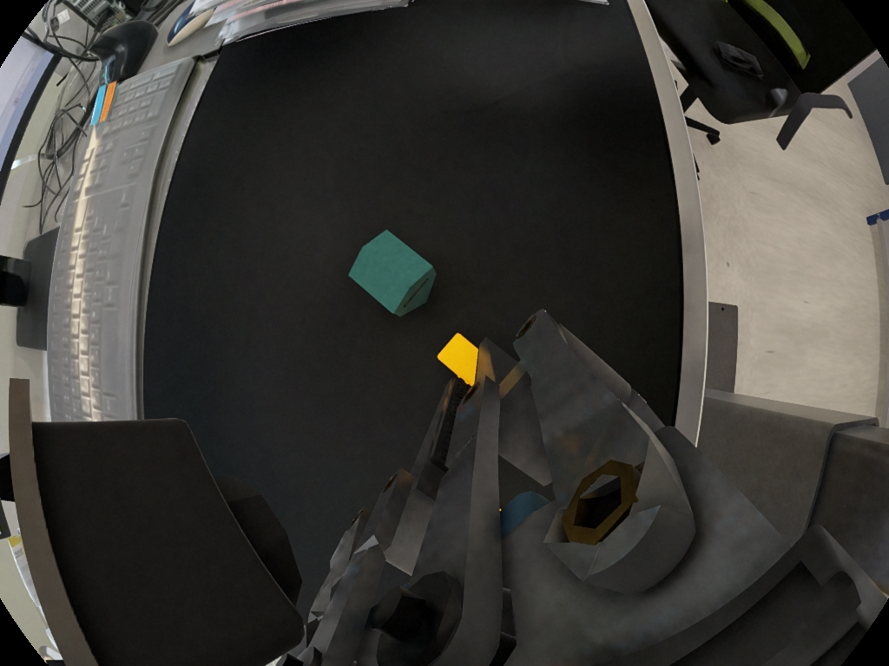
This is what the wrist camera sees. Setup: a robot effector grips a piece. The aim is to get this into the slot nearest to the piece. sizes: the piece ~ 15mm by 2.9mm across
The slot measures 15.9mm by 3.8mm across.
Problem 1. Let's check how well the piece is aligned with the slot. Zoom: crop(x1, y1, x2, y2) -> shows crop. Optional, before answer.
crop(370, 260, 510, 400)
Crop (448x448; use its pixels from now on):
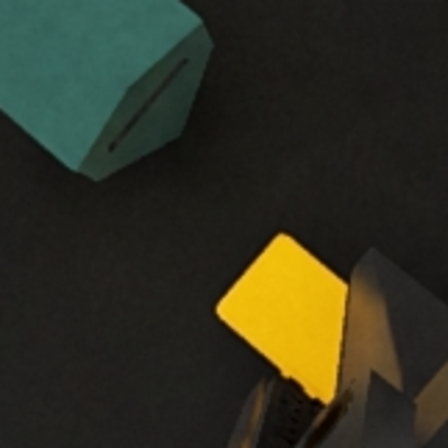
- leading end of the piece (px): [248, 271]
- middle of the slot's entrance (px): [147, 104]
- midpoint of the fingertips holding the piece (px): [367, 377]
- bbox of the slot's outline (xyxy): [112, 62, 185, 148]
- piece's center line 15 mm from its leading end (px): [328, 338]
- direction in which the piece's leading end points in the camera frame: [-0.76, -0.64, 0.14]
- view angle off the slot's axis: 77°
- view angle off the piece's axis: 83°
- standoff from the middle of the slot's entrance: 26.3 mm
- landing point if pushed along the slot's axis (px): [111, 154]
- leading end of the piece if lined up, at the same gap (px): [287, 222]
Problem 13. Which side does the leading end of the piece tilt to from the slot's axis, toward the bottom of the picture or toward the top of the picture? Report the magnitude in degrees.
0°
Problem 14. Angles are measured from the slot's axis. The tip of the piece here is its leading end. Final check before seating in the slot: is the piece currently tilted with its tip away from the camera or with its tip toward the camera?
It is tilted with its tip 3° away from the camera.
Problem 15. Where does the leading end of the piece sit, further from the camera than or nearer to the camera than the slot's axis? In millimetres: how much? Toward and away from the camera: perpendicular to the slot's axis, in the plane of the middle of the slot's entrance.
further, 3.0 mm
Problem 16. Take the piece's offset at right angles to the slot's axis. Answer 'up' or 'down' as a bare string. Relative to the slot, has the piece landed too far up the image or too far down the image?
down
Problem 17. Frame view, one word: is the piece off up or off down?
down
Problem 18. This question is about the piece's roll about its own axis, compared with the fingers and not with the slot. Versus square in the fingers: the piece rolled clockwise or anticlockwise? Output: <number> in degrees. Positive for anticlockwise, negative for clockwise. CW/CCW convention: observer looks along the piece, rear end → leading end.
-20
